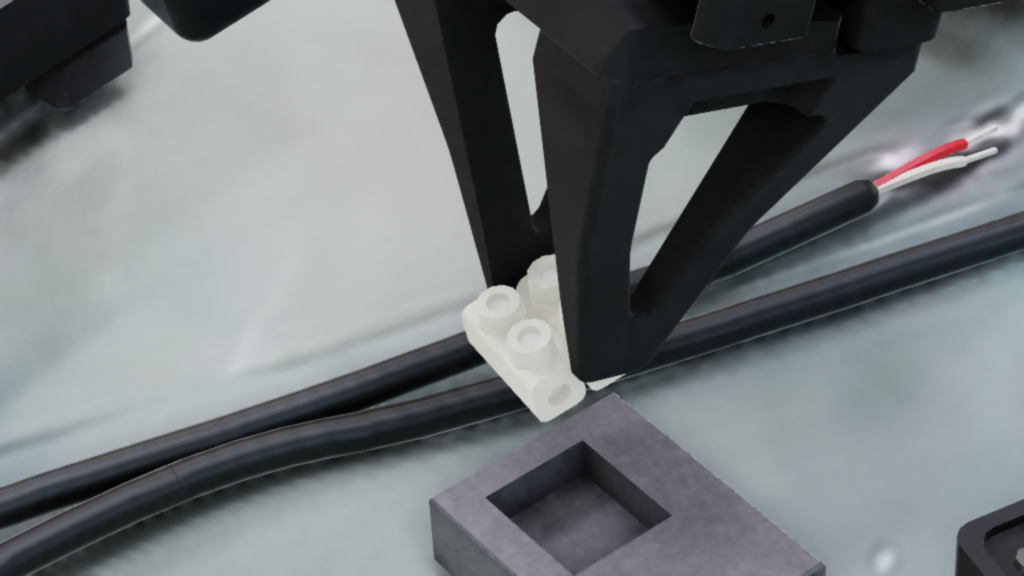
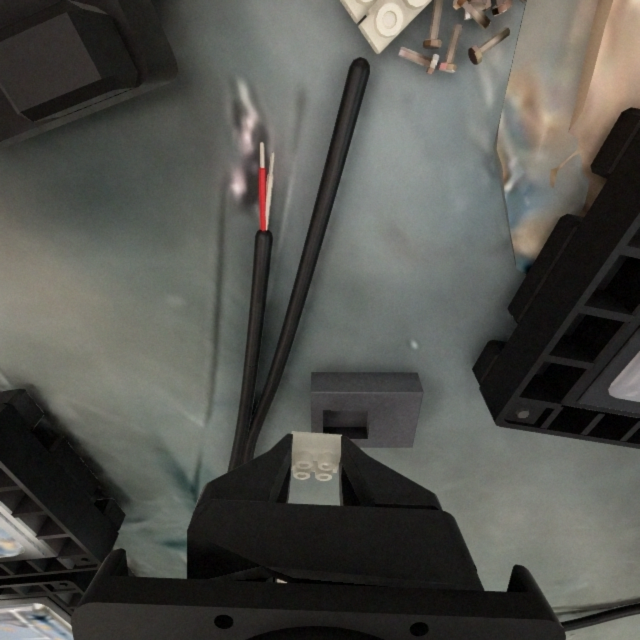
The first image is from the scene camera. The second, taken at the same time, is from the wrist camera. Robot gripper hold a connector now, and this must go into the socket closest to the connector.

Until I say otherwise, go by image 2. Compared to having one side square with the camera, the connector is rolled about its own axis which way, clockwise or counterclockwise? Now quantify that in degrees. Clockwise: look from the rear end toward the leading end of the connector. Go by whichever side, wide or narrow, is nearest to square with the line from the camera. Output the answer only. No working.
clockwise, 6°
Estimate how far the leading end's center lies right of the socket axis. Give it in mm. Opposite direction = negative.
-16
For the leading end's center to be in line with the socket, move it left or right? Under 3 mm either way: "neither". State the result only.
right
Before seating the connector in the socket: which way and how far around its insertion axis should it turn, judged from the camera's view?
counterclockwise 7°
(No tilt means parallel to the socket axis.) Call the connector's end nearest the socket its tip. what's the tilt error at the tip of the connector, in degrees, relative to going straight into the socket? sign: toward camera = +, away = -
+10°
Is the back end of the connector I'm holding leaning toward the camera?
No.
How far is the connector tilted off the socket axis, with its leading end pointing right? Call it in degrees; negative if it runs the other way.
1
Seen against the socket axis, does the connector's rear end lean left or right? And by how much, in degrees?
left, 1°
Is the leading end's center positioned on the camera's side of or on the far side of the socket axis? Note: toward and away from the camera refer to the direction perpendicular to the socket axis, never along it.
camera's side
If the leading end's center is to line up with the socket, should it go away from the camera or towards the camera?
away
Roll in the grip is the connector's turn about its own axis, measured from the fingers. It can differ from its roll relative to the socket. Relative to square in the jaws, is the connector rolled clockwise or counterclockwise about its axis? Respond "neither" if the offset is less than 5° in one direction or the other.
neither
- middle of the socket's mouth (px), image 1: (578, 506)
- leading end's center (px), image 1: (554, 357)
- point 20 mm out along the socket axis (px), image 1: (574, 424)
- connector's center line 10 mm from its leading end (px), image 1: (543, 320)
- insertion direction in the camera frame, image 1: [0.05, 0.75, 0.66]
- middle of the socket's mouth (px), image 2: (346, 425)
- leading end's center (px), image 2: (314, 442)
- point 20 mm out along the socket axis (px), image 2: (348, 456)
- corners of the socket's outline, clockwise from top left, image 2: (323, 410), (371, 410), (368, 439), (322, 438)
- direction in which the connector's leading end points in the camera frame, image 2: [0.01, -0.69, 0.73]
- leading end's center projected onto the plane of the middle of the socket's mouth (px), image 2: (315, 413)
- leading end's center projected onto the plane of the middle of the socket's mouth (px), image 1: (558, 433)
